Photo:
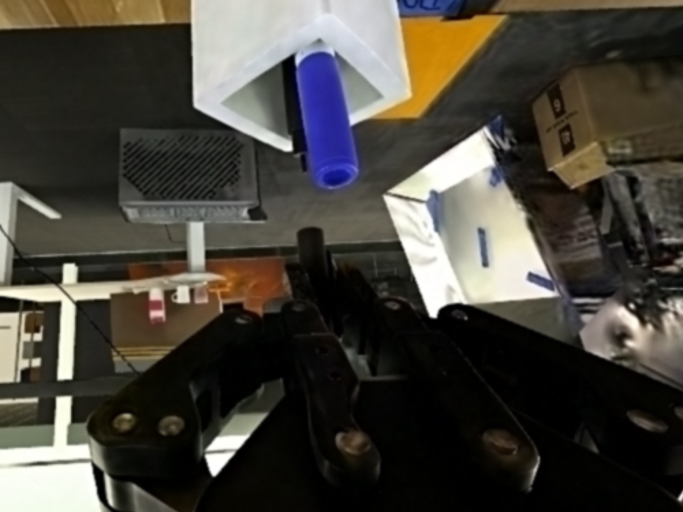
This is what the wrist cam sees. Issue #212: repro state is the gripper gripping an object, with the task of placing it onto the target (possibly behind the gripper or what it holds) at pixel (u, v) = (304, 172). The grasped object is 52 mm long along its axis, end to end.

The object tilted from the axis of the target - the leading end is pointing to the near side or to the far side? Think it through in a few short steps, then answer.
If it were straight, the object would be seen about 76° from end-on
It's seen about 66° from end-on
Its rear end leans 76 - 66 = 10° to the near side, so its leading end points to the far side
Answer: Far side
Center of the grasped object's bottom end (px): (309, 232)
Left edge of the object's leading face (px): (296, 233)
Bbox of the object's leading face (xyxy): [296, 226, 323, 237]
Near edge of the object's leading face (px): (309, 226)
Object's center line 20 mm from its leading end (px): (313, 272)
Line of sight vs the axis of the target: 68 deg

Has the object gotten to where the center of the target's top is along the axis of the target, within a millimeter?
No
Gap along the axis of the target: 30.1 mm
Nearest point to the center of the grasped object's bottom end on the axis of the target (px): (310, 232)
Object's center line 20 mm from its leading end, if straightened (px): (313, 274)
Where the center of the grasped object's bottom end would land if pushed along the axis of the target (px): (304, 172)
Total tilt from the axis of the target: 10 deg
